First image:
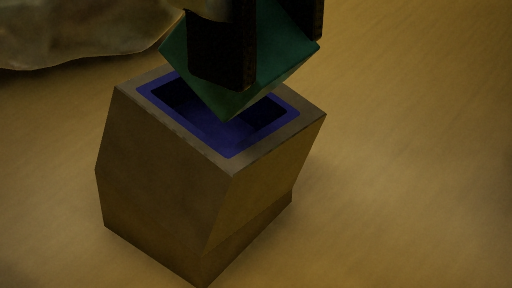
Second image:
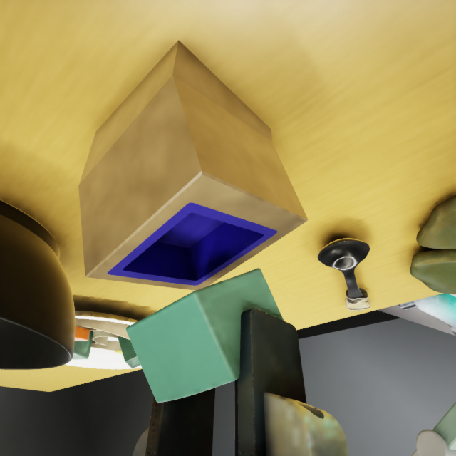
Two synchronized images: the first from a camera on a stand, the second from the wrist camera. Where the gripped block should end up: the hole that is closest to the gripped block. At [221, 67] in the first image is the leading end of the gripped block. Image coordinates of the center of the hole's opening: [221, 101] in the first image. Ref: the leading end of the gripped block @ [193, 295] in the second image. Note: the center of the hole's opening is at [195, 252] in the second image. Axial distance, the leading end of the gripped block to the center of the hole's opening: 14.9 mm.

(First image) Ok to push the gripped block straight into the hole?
Not yet. Swing the gripped block's tail end 16 deg to the left and 15 deg further from the camera, pivoting on its leading end. Turn it 3 deg clockwise, as seen from its tail end. Move the gripped block 0.0038 m to the right and 0.0019 m further from the camera. Then guide it straight in.
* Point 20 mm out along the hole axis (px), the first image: [237, 56]
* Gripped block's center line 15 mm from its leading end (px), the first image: [242, 43]
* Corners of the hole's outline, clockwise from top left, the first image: [149, 91], [216, 59], [288, 111], [226, 150]
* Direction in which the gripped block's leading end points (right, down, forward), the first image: [-0.50, 0.45, 0.74]
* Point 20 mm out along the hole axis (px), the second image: [209, 305]
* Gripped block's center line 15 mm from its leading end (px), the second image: [212, 337]
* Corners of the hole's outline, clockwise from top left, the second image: [121, 270], [192, 210], [265, 235], [197, 281]
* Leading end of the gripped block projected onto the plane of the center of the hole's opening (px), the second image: [183, 255]
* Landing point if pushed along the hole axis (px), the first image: [209, 101]
